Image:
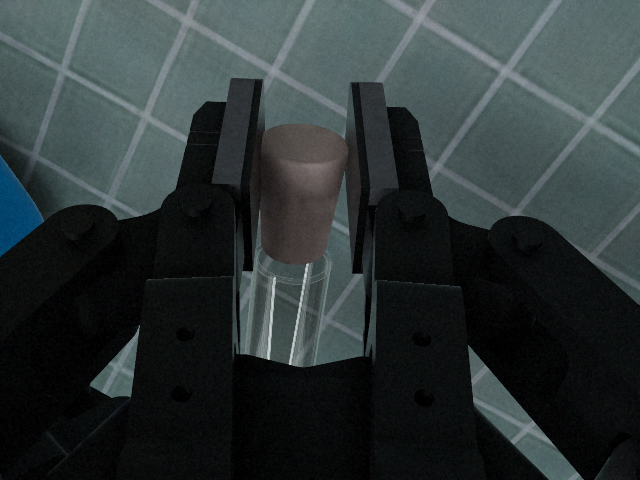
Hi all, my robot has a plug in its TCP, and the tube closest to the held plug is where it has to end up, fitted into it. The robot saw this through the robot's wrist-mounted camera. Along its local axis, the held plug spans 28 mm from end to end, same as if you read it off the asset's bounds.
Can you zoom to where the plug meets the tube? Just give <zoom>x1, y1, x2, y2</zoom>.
<zoom>170, 90, 420, 340</zoom>
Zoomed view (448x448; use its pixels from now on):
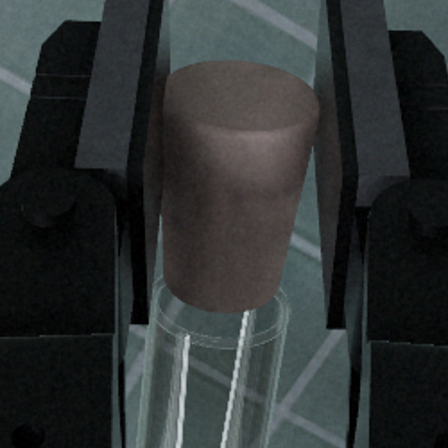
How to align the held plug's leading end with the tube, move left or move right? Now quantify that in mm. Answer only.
0 mm
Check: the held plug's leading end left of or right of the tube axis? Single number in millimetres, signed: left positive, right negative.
0
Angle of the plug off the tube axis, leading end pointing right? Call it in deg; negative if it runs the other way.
1.0
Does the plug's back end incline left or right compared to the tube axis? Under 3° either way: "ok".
ok
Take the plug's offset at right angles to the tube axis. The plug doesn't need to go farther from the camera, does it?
Yes, it does.
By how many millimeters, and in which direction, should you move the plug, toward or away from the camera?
2 mm away from the camera
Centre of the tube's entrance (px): (220, 300)
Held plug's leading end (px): (221, 280)
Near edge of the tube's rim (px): (215, 335)
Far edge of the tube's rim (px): (224, 267)
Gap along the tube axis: 4 mm
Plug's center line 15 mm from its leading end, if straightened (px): (233, 180)
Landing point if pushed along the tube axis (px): (217, 307)
